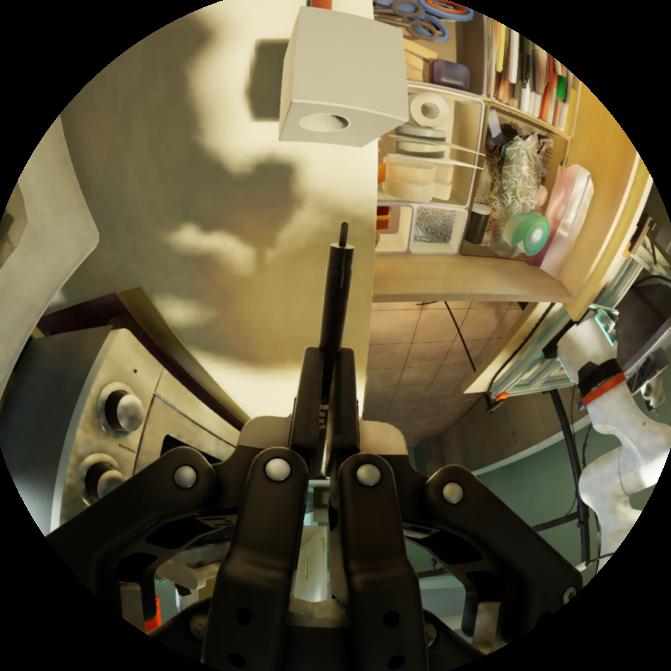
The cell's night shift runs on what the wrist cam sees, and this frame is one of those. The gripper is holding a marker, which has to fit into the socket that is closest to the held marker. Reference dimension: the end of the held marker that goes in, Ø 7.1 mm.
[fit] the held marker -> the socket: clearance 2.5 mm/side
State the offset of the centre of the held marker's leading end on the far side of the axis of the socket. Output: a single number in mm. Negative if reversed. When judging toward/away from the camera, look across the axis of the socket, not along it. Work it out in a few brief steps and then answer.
Leading end at (345, 221), socket at (325, 123)
Gap along the axis ≈ 27.5 mm
Pushed straight in, it lands at (347, 123)
Its miss has a component of 0.7 px to the near side
Scale that way ≈ 1.41 px/mm
Offset = 0.7 / 1.41 = 0.5 mm
So: -0.5

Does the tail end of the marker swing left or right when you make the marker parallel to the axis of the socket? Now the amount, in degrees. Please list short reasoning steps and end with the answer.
Leading end at (345, 221)
50 mm back along its center line: (326, 374)
If it were straight, that would be at (340, 385)
The difference has a component of 14.5 px left
At about 2.97 px/mm, that's 14.5 / 2.97 = 4.9 mm
Its tail end leans asin(4.9 / 50) = 6° that way, so its leading end points right
So: Right, 6 degrees

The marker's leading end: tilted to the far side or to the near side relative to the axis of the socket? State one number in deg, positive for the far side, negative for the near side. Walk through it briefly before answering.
If it were straight, the marker would be seen about 89° from end-on
It's seen about 95° from end-on
Its tail end leans 95 - 89 = 6° to the far side, so its leading end points to the near side
So: -6
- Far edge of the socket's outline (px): (325, 131)
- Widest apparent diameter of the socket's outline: 48 px
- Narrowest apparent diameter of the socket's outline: 17 px
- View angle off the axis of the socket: 66 degrees
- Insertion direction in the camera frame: [0.02, -0.90, -0.44]
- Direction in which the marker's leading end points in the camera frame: [0.11, -0.84, -0.53]
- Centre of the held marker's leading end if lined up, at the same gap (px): (323, 221)
